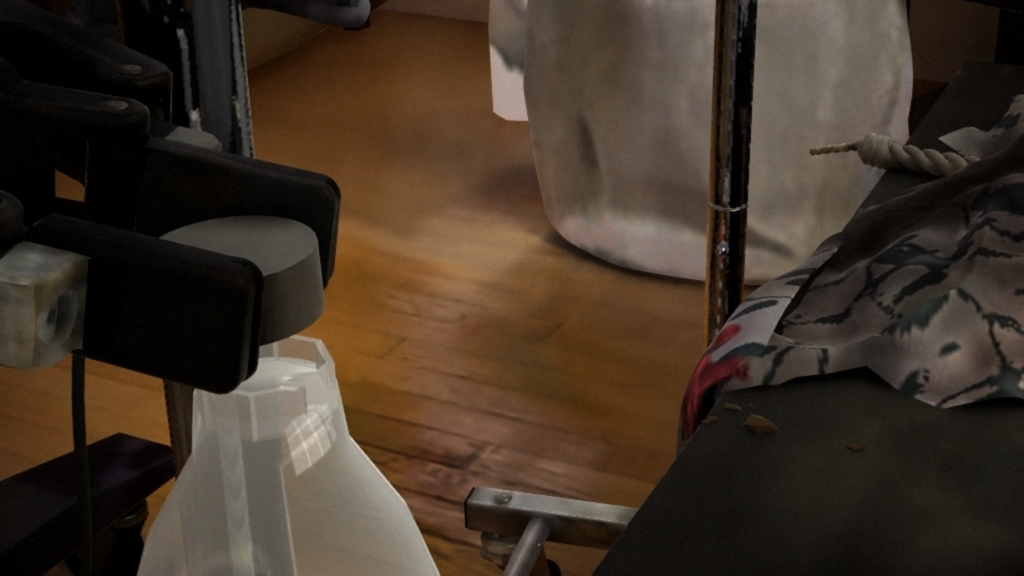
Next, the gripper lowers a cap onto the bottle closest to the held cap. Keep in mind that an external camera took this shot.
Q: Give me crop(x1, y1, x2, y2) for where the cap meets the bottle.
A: crop(110, 150, 430, 470)
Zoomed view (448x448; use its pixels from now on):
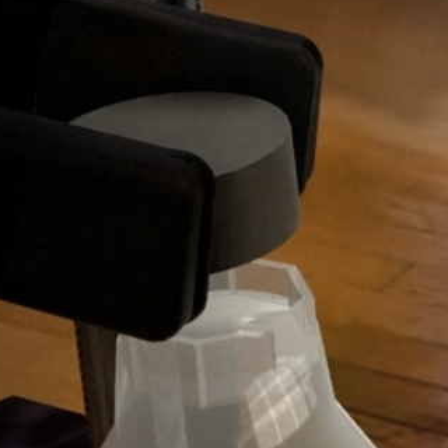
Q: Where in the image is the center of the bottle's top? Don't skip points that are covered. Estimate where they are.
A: (214, 297)
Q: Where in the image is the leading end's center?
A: (180, 227)
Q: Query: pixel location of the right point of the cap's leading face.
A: (300, 212)
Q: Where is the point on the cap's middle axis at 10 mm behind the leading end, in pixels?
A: (169, 152)
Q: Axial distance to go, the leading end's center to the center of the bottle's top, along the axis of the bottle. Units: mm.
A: 8.8 mm
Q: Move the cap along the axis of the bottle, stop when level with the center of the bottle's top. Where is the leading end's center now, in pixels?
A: (186, 291)
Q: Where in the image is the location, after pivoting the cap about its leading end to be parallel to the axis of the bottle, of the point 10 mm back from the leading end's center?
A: (172, 152)
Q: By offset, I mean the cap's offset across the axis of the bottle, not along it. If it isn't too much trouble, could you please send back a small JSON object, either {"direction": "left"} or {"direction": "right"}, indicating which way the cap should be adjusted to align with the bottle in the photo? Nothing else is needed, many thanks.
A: {"direction": "right"}
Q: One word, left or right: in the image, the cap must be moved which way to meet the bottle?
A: right
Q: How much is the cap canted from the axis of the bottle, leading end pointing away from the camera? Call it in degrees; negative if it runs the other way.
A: -1
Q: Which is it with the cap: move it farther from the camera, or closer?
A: Move it closer to the camera, 2.4 mm.
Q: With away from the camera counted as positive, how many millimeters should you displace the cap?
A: -2.4 mm
